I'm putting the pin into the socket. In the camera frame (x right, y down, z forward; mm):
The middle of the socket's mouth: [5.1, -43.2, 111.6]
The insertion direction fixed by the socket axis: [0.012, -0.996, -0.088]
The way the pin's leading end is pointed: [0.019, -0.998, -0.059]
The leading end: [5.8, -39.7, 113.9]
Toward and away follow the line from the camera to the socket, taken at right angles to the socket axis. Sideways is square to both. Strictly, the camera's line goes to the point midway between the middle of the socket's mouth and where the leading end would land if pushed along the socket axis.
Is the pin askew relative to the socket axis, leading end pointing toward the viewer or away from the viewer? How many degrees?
2 degrees away

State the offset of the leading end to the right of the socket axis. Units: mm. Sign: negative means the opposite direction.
0.7

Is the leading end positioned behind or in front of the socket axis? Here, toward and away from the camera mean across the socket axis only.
Behind

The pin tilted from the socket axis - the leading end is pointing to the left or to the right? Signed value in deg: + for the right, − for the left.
0
